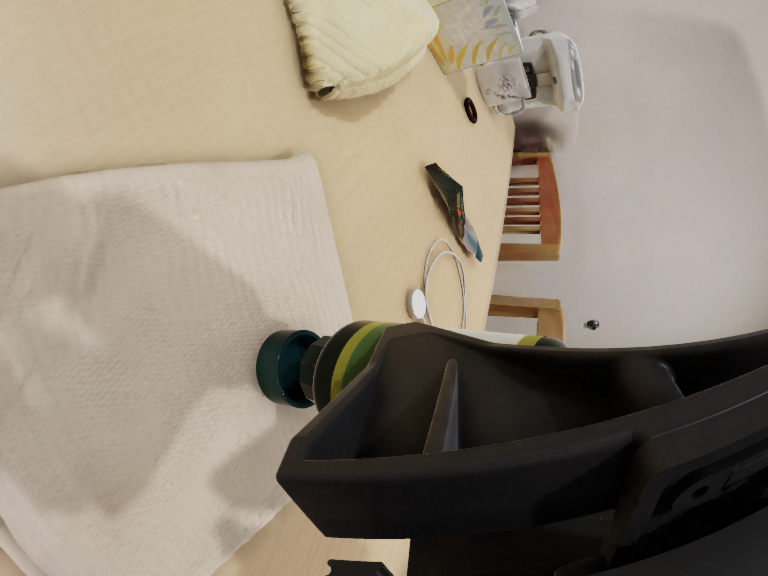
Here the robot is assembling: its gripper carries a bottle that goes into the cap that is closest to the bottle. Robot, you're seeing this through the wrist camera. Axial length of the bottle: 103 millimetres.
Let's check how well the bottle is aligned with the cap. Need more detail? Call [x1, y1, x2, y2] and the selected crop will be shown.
[260, 290, 410, 440]
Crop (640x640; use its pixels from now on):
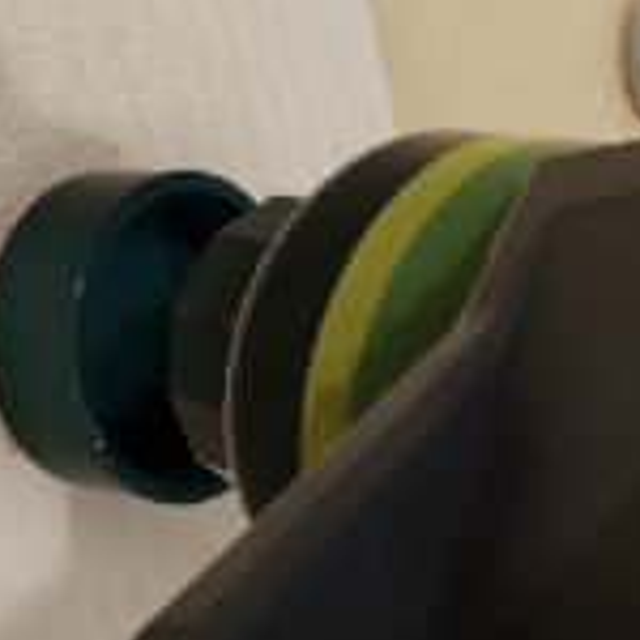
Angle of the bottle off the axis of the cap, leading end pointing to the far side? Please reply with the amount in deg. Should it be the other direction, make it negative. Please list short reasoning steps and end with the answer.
If it were straight, the bottle would be seen about 50° from end-on
It's seen about 43° from end-on
Its back end leans 50 - 43 = 7° to the near side, so its leading end points to the far side
So: 7
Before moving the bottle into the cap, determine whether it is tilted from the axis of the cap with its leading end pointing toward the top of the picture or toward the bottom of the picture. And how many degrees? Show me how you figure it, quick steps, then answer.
Leading end at (290, 344)
10 mm back along its center line: (354, 361)
If it were straight, that would be at (364, 350)
The difference has a component of 11.9 px toward the bottom of the picture
At about 9.65 px/mm, that's 11.9 / 9.65 = 1.2 mm
Its back end leans asin(1.2 / 10) = 7° that way, so its leading end points toward the top of the picture
So: Up, 7°
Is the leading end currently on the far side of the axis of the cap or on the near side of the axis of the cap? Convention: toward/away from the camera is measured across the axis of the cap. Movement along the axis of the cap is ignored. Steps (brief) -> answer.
Leading end at (290, 344), cap at (195, 339)
Gap along the axis ≈ 16.2 mm
Pushed straight in, it lands at (182, 335)
Its miss has a component of 13.2 px to the near side
Scale that way ≈ 6.07 px/mm
Offset = 13.2 / 6.07 = 2.2 mm
So: Near side
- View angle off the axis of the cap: 46°
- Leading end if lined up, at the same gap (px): (303, 348)
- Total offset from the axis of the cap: 2.2 mm
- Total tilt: 10°
